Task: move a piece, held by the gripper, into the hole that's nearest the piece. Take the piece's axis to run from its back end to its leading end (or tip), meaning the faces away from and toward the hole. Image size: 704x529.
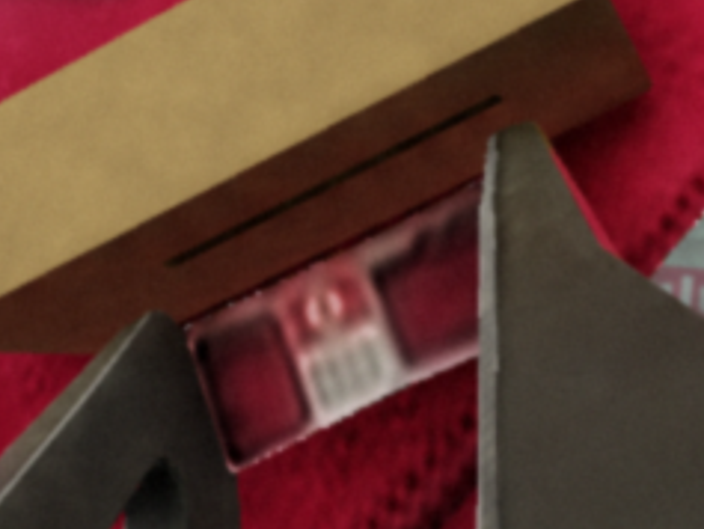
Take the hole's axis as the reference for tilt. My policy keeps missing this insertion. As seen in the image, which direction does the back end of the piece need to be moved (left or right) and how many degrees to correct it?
Left, 3.7 degrees

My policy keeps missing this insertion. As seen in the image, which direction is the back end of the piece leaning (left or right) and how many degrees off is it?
Right, 3.7 degrees

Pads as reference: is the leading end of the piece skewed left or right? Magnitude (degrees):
Left, 0.8°

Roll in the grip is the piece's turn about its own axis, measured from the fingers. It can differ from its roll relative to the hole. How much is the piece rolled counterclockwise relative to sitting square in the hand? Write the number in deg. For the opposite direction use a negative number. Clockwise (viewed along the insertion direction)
-9.8

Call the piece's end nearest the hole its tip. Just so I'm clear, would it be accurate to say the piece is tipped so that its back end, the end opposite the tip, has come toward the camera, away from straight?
No

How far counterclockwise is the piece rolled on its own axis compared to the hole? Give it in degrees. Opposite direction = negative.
-8.7
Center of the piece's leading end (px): (351, 240)
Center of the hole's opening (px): (328, 184)
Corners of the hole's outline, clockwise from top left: (158, 264), (497, 93), (504, 100), (174, 267)
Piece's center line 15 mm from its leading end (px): (409, 381)
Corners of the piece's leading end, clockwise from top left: (177, 323), (523, 156), (523, 157), (183, 322)
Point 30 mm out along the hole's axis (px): (427, 477)
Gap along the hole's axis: 6.6 mm
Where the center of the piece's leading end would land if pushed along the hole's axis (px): (332, 183)
